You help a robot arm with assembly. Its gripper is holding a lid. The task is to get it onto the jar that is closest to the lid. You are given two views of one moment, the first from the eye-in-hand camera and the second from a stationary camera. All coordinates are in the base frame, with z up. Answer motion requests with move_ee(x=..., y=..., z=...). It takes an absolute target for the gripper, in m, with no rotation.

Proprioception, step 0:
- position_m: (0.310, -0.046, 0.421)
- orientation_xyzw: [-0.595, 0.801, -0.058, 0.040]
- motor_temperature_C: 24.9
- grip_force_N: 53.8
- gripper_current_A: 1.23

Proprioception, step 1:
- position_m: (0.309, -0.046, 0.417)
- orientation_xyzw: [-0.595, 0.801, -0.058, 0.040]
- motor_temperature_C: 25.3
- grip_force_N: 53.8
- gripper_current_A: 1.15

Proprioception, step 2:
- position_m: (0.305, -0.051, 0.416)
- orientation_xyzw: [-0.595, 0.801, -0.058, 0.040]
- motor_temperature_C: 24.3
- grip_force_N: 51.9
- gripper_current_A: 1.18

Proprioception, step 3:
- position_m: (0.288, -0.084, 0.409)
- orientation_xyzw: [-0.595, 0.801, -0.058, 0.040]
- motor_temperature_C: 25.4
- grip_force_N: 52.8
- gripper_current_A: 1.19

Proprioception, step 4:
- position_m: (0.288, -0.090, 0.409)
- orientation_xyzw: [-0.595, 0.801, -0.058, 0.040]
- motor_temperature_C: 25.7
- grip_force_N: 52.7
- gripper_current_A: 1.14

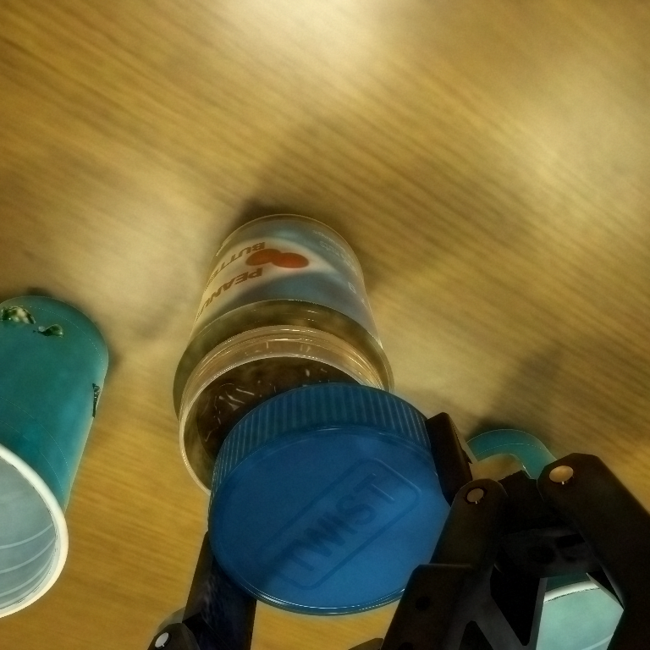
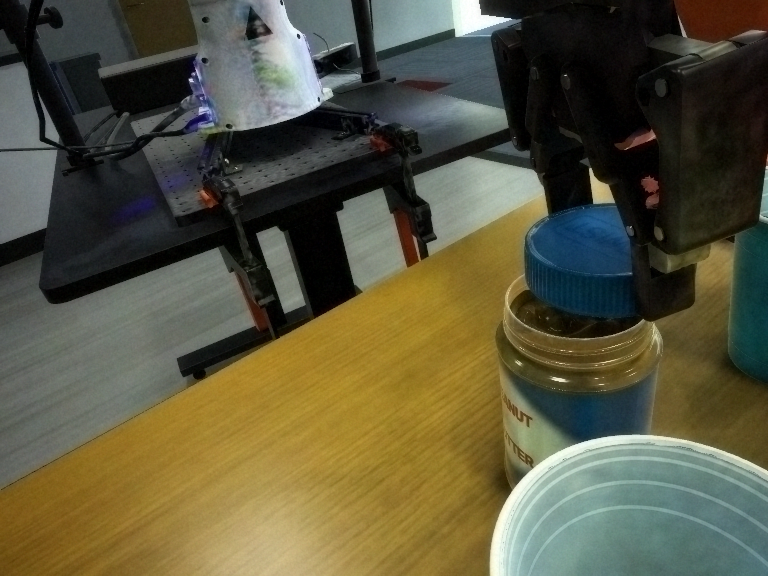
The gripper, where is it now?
(0.288, -0.090, 0.409)
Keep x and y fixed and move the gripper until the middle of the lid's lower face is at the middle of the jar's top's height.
move_ee(x=0.288, y=-0.090, z=0.404)
